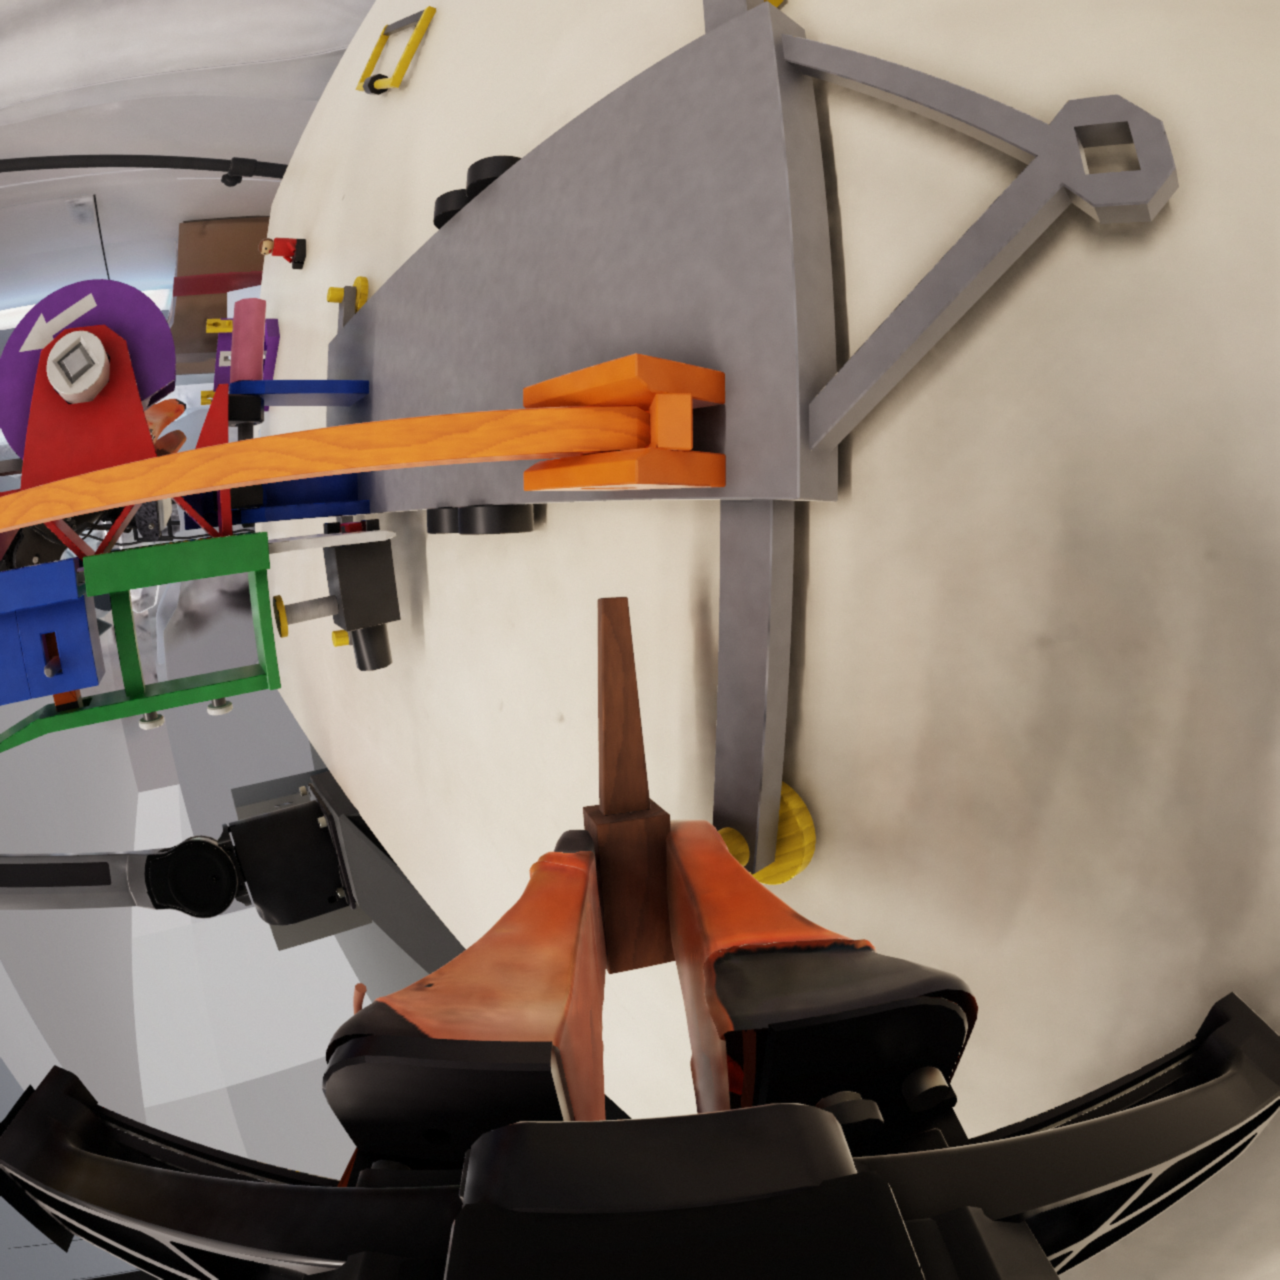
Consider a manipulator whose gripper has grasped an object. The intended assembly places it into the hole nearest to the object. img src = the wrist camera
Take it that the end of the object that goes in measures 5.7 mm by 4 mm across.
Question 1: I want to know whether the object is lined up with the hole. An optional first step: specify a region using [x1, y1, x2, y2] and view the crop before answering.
[420, 390, 770, 740]
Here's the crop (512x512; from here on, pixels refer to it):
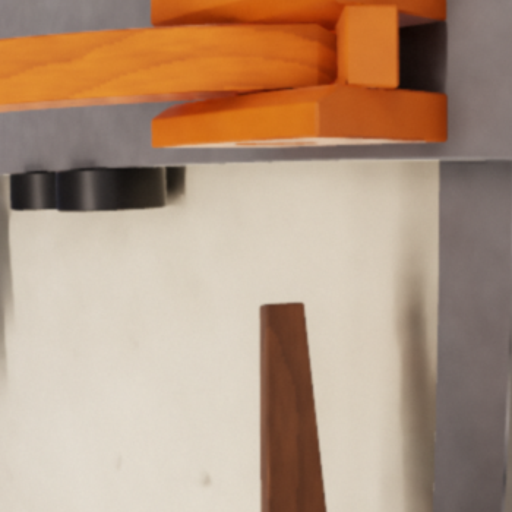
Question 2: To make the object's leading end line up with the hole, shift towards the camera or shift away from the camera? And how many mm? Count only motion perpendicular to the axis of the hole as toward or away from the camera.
Can't tell exactly from this view: probably between 19.0 mm towards and 4.0 mm away. A closer look or another angle would help.
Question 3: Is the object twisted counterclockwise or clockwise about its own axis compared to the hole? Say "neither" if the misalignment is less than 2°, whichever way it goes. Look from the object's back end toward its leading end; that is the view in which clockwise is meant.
Clockwise
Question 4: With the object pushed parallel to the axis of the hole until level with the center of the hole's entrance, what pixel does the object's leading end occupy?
(276, 142)
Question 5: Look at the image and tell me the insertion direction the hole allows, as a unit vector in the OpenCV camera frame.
[-0.03, -0.98, -0.21]
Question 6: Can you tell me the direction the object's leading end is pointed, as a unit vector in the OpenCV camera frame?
[-0.05, -1.00, -0.04]
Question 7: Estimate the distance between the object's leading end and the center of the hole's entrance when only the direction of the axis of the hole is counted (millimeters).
19.9 mm
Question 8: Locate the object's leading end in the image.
(281, 303)
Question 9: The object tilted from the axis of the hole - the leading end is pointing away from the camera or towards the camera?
Away
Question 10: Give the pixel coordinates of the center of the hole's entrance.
(274, 142)
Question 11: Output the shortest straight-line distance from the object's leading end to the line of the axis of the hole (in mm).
0.4 mm
